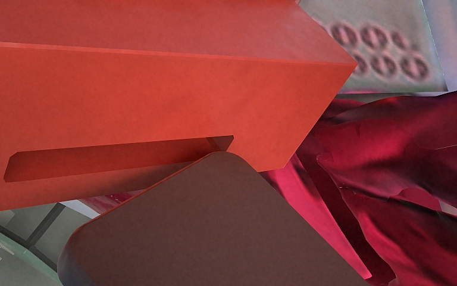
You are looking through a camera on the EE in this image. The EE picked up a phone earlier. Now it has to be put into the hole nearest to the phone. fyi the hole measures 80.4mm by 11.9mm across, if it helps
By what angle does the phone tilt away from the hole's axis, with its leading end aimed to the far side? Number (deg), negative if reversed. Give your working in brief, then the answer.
If it were straight, the phone would be seen about 60° from end-on
It's seen about 75° from end-on
Its tail end leans 75 - 60 = 15° to the far side, so its leading end points to the near side
Answer: -15

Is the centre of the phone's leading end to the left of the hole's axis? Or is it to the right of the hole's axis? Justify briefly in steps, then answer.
Leading end at (149, 190), hole at (135, 155)
Gap along the axis ≈ 13.5 mm
Pushed straight in, it lands at (130, 158)
Its miss has a component of 6.1 px left
Scale that way ≈ 3.24 px/mm
Offset = 6.1 / 3.24 = 1.9 mm
Answer: left

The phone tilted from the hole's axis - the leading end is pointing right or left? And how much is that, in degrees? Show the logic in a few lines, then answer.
Leading end at (149, 190)
30 mm back along its center line: (219, 263)
If it were straight, that would be at (199, 271)
The difference has a component of 21.4 px right
At about 3.61 px/mm, that's 21.4 / 3.61 = 5.9 mm
Its tail end leans asin(5.9 / 30) = 11° that way, so its leading end points left
Answer: 11 deg left
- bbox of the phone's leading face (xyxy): [56, 145, 220, 250]
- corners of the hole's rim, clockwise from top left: (11, 152), (236, 134), (222, 157), (1, 183)
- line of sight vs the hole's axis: 56 deg
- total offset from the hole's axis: 1.9 mm
